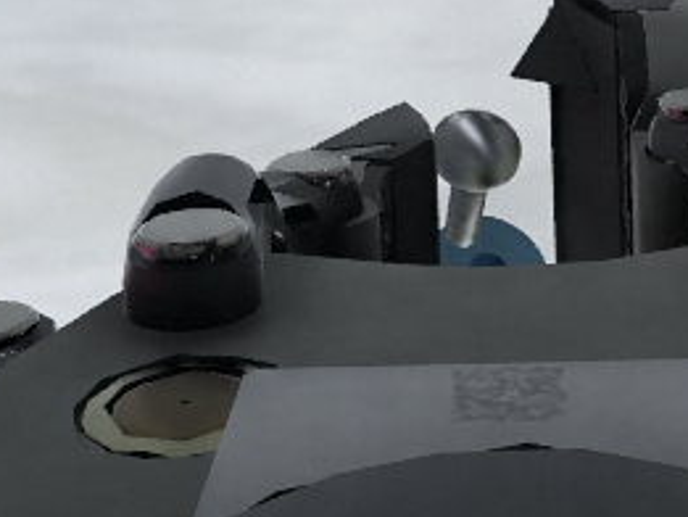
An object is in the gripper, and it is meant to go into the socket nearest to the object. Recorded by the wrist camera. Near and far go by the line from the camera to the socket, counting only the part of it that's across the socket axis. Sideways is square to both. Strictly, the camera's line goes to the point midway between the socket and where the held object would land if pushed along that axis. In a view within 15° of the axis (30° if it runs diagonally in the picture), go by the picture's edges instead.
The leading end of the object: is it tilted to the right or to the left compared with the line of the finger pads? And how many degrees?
7° left

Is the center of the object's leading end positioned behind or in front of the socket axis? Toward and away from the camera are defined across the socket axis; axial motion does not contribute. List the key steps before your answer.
Leading end at [461, 234], socket at [489, 273]
Gap along the axis ≈ 14.8 mm
Pushed straight in, it lands at [430, 282]
Its miss has a component of 42.3 px toward the viewer
Scale that way ≈ 5.87 px/mm
Offset = 42.3 / 5.87 = 7.2 mm
=> In front

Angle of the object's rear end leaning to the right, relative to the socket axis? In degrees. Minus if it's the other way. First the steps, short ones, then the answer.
Leading end at [461, 234]
20 mm back along its center line: [474, 152]
If it were straight, that would be at [509, 159]
The difference has a component of 32.6 px to the left
At about 7.98 px/mm, that's 32.6 / 7.98 = 4.1 mm
Its rear end leans asin(4.1 / 20) = 12° that way, so its leading end points to the right
=> -12
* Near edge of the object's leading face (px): [452, 247]
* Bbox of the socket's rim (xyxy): [468, 252, 510, 293]
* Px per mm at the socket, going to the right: 6.9
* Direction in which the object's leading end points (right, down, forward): [-0.05, 0.68, 0.74]
